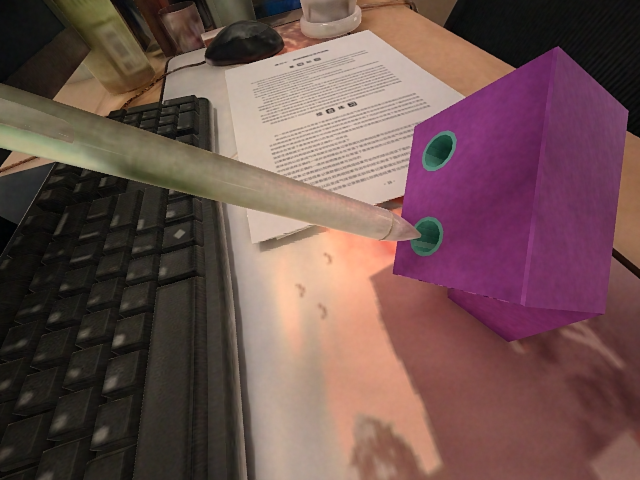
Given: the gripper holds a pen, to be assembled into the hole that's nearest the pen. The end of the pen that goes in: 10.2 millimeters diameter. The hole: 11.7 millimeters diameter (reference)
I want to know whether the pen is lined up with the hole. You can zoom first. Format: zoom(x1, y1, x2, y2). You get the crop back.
zoom(320, 170, 470, 320)
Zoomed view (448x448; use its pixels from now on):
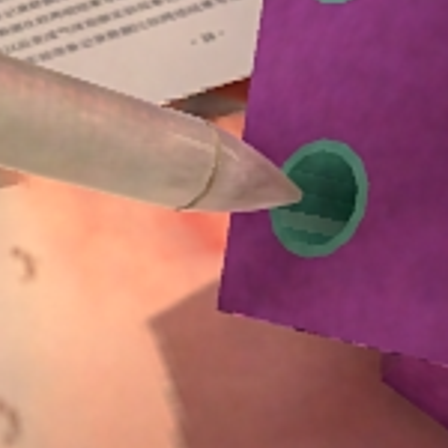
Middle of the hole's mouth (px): [315, 198]
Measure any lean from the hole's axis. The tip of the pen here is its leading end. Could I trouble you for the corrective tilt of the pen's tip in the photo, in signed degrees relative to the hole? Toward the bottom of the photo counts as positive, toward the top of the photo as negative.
-2.3°
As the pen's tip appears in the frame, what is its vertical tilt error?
Tip tilted down
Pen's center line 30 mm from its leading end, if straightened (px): [77, 146]
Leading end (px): [297, 196]
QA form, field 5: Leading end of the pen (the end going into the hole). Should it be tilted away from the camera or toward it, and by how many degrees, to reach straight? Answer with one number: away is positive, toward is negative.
-3.6°
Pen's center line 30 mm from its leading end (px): [89, 136]
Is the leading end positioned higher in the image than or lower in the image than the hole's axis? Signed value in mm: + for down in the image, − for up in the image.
0
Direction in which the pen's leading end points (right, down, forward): [0.88, 0.19, 0.44]
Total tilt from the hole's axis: 4.3°
